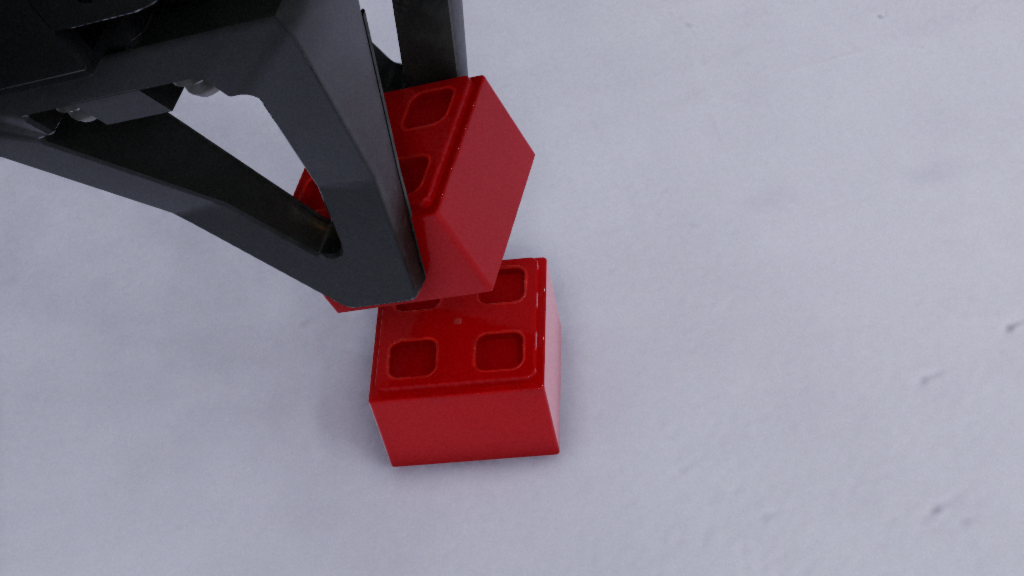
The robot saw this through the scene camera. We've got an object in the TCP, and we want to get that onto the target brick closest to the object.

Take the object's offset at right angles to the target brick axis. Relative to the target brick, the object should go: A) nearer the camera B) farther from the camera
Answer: A
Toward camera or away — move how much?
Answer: 1.7 mm toward the camera.
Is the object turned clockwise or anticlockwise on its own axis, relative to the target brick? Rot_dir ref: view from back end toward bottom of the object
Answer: clockwise
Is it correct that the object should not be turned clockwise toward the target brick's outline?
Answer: Yes
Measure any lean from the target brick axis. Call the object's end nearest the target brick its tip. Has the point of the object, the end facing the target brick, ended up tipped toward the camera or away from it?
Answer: Toward the camera
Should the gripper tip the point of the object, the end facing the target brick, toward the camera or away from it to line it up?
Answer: Away from it
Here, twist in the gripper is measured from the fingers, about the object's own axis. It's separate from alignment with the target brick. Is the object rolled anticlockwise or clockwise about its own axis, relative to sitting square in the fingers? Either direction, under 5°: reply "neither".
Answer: neither
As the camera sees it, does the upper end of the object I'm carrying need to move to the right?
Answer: Yes
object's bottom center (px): (436, 233)
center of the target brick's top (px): (457, 320)
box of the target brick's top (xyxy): [372, 254, 538, 389]
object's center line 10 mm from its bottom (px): (408, 193)
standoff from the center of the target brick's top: 20.7 mm
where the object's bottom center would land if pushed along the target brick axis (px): (459, 312)
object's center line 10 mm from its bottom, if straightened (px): (425, 191)
